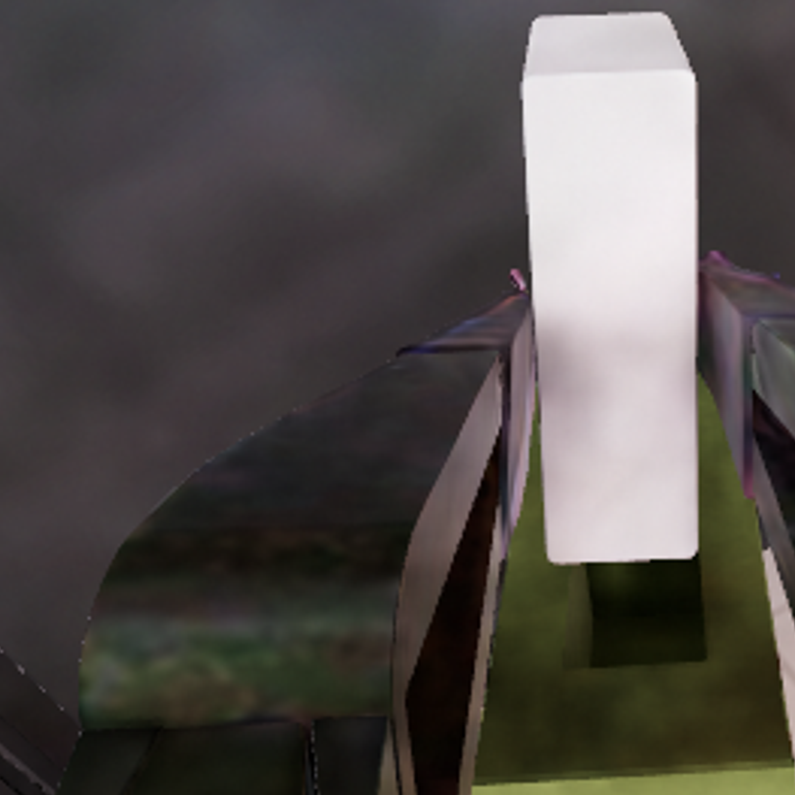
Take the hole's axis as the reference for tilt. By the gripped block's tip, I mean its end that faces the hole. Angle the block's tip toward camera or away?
away

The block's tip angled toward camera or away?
toward

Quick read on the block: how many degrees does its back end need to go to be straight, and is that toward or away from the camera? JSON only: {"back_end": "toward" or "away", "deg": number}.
{"back_end": "toward", "deg": 2}

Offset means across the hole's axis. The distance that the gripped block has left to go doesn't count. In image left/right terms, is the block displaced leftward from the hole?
Yes

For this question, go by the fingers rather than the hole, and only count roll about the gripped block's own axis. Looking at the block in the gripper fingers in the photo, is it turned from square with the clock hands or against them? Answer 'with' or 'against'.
with

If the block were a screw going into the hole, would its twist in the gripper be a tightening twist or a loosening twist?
It would be a tightening twist of 2 degrees.

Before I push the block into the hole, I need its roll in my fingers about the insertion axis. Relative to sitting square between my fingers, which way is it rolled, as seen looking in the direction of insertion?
Clockwise

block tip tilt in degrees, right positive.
-5

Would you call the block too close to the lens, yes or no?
Yes

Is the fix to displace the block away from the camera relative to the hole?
Yes

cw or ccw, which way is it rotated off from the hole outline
ccw
